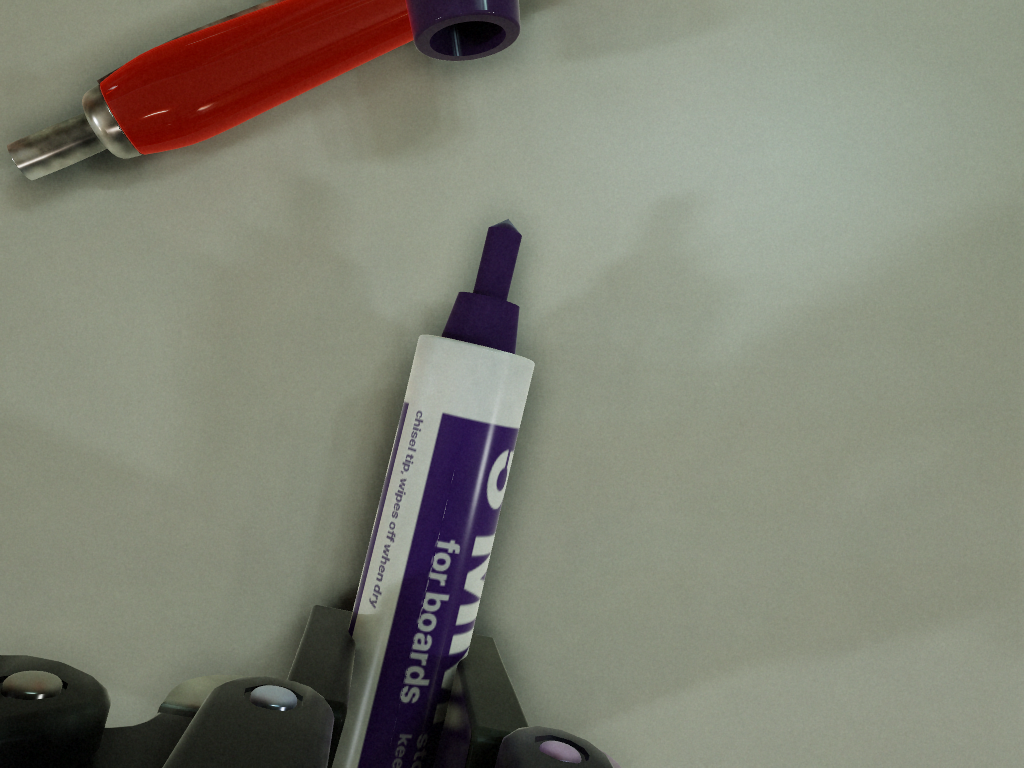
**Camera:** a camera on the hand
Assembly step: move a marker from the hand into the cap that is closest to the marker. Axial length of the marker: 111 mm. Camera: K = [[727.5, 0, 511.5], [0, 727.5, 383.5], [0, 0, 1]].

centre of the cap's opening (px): x=467, y=39
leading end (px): x=508, y=218
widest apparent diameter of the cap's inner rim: 77 px
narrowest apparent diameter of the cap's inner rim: 34 px
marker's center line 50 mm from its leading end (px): x=427, y=559
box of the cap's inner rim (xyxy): [429, 20, 506, 56]
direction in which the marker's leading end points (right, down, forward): [0.23, -0.97, 0.01]
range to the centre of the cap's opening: 11.7 cm
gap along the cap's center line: 27 mm
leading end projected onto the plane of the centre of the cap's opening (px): x=483, y=28
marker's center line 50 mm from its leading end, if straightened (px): x=553, y=561

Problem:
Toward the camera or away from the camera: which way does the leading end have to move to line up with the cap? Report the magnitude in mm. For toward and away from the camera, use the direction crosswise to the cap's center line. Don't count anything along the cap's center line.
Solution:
away, 3 mm

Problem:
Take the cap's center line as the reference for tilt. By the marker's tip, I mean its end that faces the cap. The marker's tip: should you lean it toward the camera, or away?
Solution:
toward

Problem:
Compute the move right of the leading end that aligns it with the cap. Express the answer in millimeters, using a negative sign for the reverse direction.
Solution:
-2

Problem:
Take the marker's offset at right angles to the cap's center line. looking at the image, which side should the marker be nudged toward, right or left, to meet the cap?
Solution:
left

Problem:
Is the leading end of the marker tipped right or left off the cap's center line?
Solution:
right

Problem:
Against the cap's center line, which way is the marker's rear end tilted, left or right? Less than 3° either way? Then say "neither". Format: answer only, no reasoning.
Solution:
left

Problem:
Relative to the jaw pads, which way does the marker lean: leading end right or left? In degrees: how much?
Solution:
left, 1°
